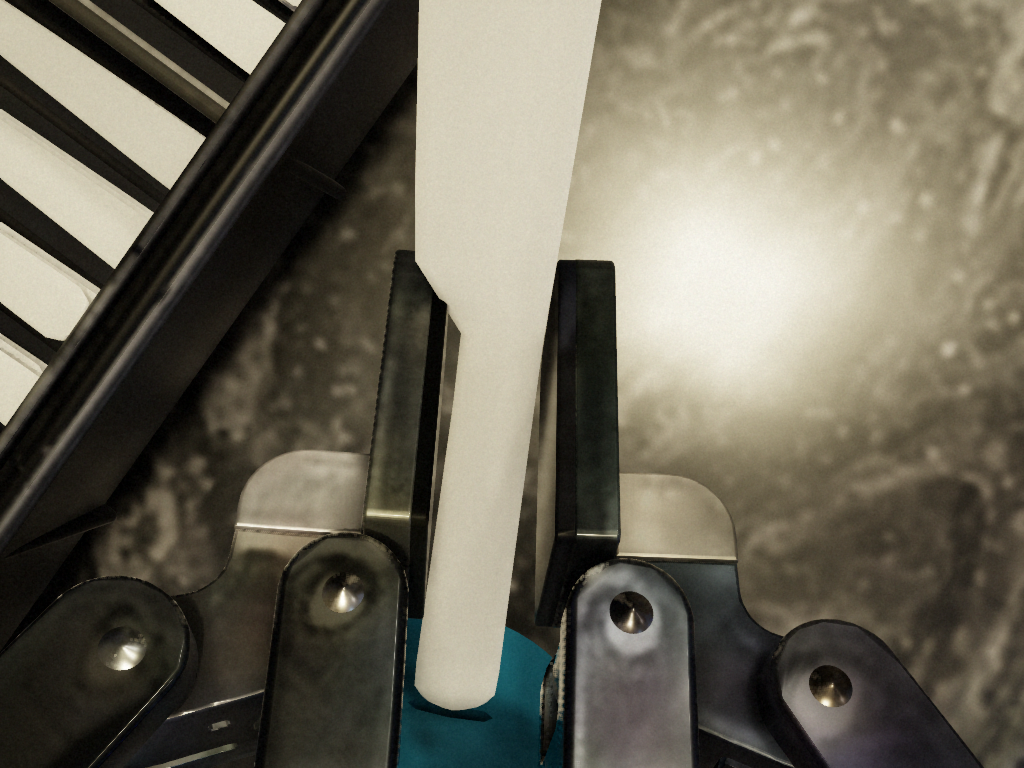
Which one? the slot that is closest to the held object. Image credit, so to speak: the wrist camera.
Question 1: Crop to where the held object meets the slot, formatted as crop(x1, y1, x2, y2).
crop(310, 448, 630, 768)
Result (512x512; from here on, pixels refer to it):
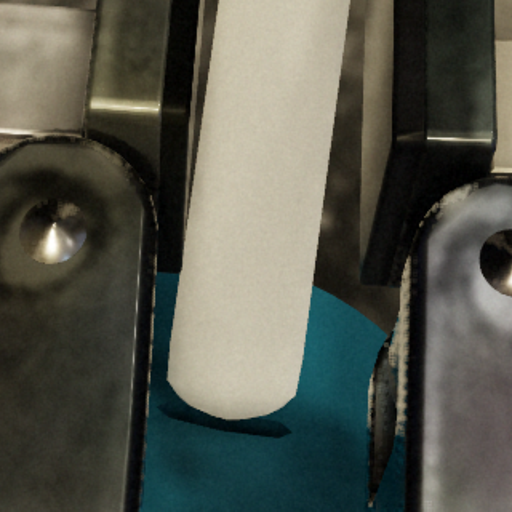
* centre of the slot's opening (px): [224, 421]
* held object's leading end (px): [229, 413]
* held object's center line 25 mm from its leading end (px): [242, 266]
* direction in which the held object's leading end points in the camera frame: [-0.08, 0.72, 0.69]
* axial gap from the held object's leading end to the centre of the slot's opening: 0.10 cm
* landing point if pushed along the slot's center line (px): [227, 420]
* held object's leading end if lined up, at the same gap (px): [226, 414]
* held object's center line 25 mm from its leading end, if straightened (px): [282, 223]

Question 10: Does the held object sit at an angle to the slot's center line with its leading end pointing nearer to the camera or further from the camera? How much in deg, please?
14 degrees further

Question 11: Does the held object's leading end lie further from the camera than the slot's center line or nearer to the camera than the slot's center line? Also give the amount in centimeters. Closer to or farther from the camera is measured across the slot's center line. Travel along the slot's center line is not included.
0.02 cm further
